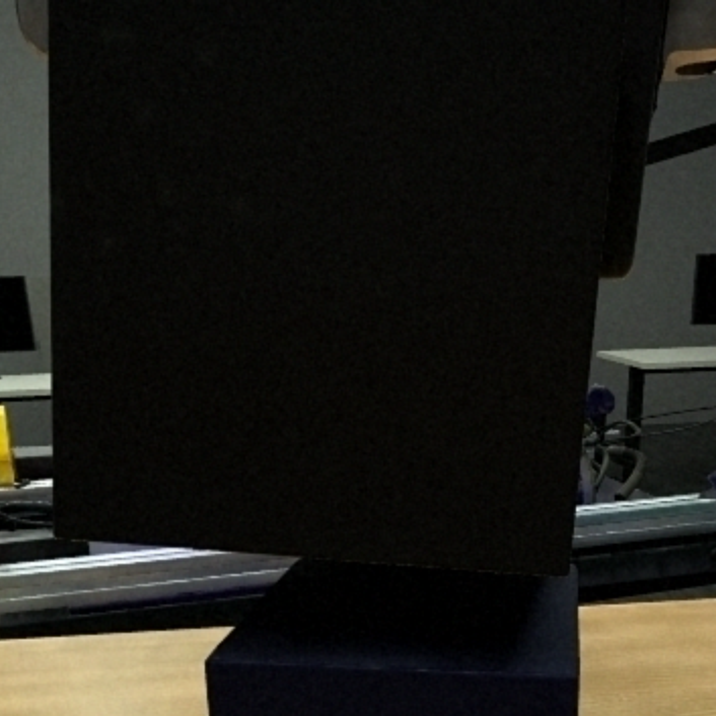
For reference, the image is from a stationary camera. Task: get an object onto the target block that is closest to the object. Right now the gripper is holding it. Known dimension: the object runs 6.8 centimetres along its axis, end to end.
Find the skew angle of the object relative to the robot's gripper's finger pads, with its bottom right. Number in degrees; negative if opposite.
0

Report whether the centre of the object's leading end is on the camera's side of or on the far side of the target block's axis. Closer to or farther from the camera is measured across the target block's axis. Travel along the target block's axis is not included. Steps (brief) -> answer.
Bottom at [351, 536], target block at [413, 605]
Gap along the axis ≈ 8.7 mm
Pushed straight on, it lands at [354, 590]
Its miss has a component of 16.6 px away from the camera
Scale that way ≈ 2.02 px/mm
Offset = 16.6 / 2.02 = 8.2 mm
=> far side

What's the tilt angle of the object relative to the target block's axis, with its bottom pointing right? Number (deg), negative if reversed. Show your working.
Bottom at [351, 536]
50 mm back along its center line: [368, 193]
If it were straight, that would be at [337, 183]
The difference has a component of 29.9 px right
At about 7.06 px/mm, that's 29.9 / 7.06 = 4.2 mm
Its top leans asin(4.2 / 50) = 5° that way, so its bottom points left
=> -5

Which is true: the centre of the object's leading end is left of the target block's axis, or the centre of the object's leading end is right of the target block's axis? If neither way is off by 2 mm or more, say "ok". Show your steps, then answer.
Bottom at [351, 536], target block at [413, 605]
Gap along the axis ≈ 8.7 mm
Pushed straight on, it lands at [354, 590]
Its miss has a component of 58.6 px left
Scale that way ≈ 6.41 px/mm
Offset = 58.6 / 6.41 = 9.1 mm
=> left

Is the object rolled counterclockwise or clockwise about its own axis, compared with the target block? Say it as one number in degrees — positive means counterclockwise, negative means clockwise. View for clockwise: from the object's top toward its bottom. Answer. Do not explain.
+1

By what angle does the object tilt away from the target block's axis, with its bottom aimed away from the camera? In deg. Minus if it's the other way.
-9

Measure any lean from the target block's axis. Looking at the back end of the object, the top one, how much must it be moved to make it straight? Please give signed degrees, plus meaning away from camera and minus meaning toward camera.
-9°

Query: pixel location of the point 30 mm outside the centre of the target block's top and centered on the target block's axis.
[409, 402]

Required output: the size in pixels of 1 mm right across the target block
6.6
